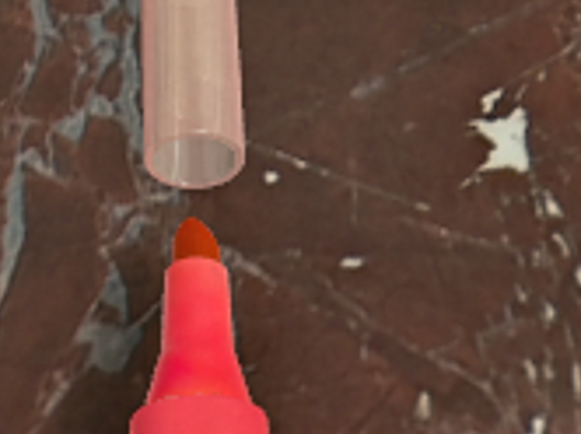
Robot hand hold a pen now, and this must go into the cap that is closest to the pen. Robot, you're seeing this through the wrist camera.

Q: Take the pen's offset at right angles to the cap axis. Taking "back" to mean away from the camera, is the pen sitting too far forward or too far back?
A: too far forward

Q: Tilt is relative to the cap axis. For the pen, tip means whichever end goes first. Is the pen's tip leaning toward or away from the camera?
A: It's leaning away from the camera.

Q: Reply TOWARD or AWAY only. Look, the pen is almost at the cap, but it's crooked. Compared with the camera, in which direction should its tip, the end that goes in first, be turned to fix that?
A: TOWARD

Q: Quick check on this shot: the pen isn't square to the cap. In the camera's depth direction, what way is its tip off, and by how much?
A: Away from the camera, 10°
